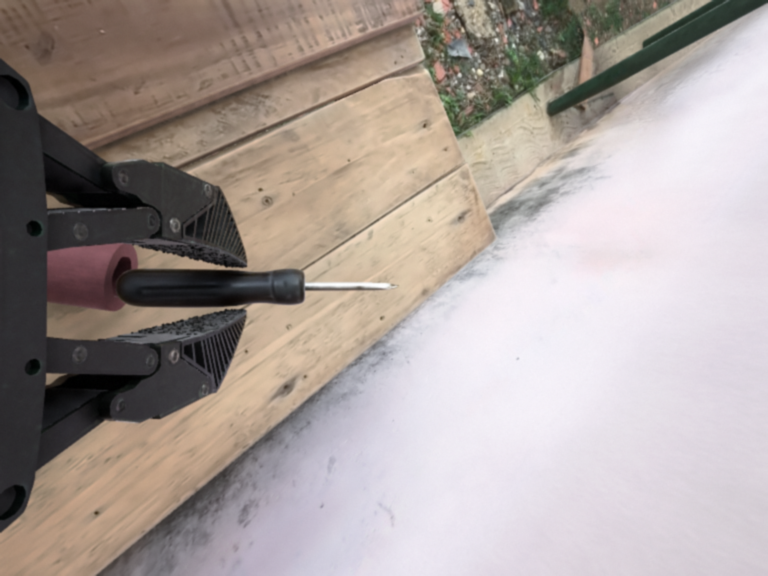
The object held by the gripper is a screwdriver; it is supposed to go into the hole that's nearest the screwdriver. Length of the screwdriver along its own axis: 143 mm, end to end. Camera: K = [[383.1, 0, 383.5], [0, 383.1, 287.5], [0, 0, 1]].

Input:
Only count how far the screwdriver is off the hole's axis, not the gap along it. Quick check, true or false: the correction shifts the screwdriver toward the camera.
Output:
False
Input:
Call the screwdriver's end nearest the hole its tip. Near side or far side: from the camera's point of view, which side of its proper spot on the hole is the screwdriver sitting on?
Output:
Near side
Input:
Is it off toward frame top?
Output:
No
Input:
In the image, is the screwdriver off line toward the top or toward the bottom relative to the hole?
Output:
Toward the bottom
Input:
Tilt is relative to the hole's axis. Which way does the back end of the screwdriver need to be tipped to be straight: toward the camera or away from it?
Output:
The back end needs to be tipped away from the camera.
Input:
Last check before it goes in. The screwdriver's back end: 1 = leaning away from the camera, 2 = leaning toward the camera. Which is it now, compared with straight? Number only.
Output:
2
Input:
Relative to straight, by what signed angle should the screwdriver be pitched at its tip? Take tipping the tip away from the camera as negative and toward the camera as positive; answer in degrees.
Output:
+2.5°
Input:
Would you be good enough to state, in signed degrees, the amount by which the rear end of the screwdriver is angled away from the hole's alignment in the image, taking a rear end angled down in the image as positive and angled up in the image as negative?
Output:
-9.6°
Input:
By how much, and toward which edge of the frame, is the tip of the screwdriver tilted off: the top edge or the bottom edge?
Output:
9.6° toward the bottom edge
